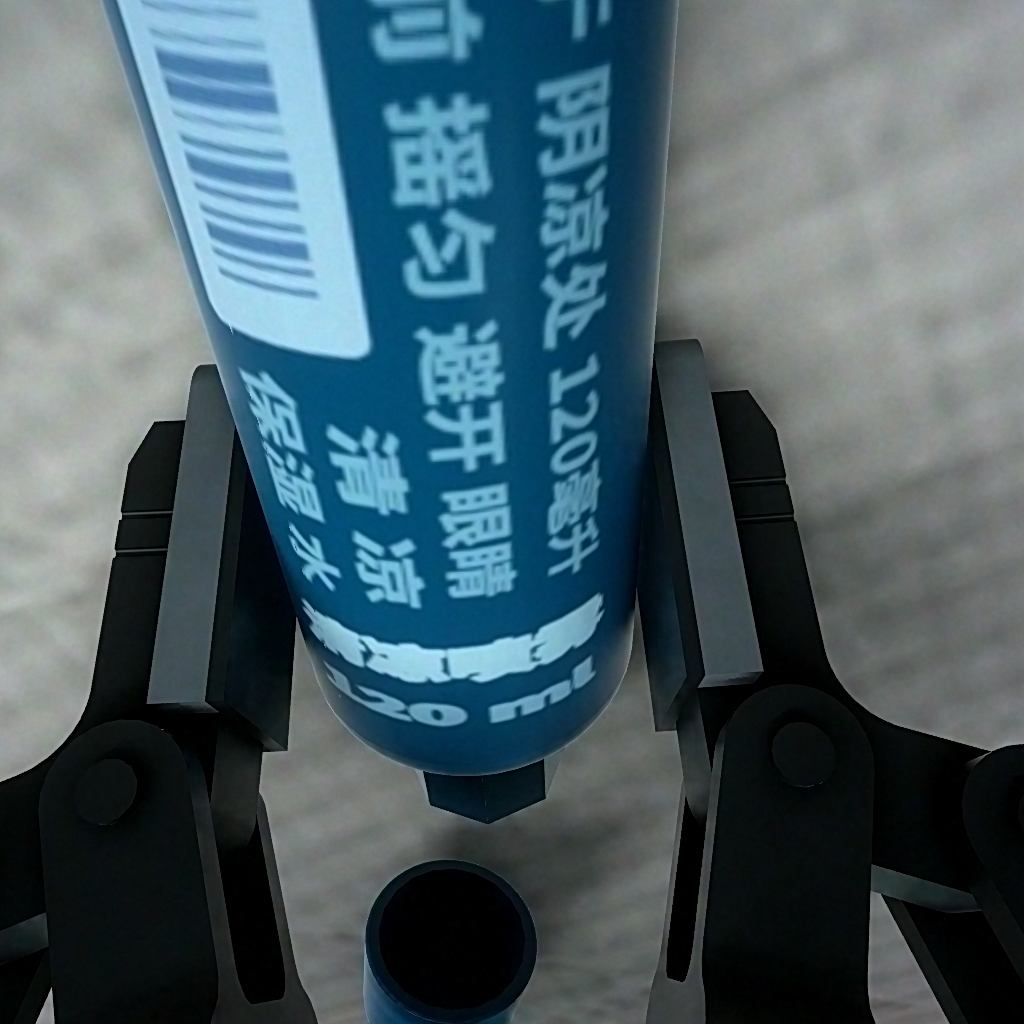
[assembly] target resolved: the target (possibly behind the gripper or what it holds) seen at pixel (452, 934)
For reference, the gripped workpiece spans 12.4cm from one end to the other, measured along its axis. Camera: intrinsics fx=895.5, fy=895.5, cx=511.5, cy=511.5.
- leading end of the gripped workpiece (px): (487, 752)
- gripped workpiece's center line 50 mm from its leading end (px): (456, 492)
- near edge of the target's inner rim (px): (436, 1008)
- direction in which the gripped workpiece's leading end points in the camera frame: [0.05, 0.73, 0.68]
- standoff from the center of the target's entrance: 37.5 mm
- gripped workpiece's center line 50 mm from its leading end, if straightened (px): (552, 455)
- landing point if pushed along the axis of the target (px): (453, 903)
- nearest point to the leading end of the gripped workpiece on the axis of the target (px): (487, 783)
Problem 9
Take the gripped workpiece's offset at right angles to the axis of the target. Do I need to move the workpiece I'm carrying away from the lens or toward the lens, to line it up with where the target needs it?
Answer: I need to move it toward the lens.
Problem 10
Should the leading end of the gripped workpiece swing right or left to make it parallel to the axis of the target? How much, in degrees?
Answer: left, 10°
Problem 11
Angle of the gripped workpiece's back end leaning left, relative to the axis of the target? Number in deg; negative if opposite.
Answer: 10
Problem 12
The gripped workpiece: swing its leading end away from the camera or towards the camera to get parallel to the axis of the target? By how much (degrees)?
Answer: towards, 11°
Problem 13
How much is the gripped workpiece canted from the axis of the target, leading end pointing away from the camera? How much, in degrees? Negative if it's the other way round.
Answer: 11
